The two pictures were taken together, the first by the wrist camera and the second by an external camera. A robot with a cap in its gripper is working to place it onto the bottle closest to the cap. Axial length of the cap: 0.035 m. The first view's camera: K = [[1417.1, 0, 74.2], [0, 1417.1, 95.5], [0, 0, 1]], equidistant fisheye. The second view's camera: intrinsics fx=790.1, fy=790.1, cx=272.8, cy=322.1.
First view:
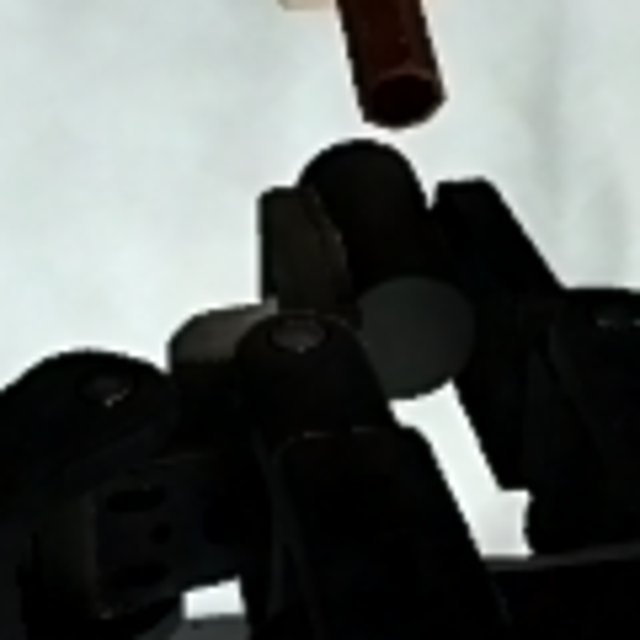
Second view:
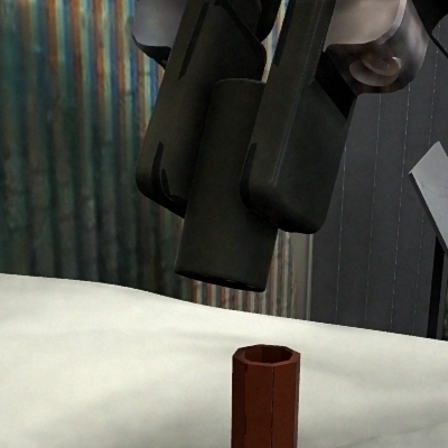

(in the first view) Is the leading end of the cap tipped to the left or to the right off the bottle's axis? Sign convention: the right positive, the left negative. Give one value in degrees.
-5
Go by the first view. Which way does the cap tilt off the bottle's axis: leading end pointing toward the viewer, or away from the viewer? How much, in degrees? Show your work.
If it were straight, the cap would be seen about 50° from end-on
It's seen about 29° from end-on
Its tail end leans 50 - 29 = 21° toward the viewer, so its leading end points away from the viewer
Answer: 21° away
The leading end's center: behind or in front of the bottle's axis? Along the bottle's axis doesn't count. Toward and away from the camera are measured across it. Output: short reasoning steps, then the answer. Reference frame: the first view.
The first view: leading end at (355, 196), bottle at (402, 98)
The second view: leading end at (219, 282), bottle at (266, 354)
Let g be the gap along the axis, d the offset away from the first view's camera, and s the offset to the right in the first view
s ≈ -8.7 mm
In the first view it looks 11.0 mm out along the axis: 0.72 g + 0.69 d + 0.02 s = 11.0
In the second view it looks 12.8 mm out along the axis: 0.95 g - 0.31 d - 0.09 s = 12.8
Solving: g = 13.4 mm, d = 2.2 mm
Answer: Behind
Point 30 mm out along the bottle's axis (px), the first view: (440, 273)
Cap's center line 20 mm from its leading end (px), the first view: (382, 273)
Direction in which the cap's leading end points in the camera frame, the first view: [0.01, -0.39, 0.92]
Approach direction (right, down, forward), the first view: [0.00, -0.70, 0.71]
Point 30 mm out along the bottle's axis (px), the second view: (271, 190)
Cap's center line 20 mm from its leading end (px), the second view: (242, 174)
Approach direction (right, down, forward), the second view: [-0.03, 0.96, 0.28]
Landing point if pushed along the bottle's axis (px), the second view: (218, 352)
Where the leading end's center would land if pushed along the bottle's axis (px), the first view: (342, 122)
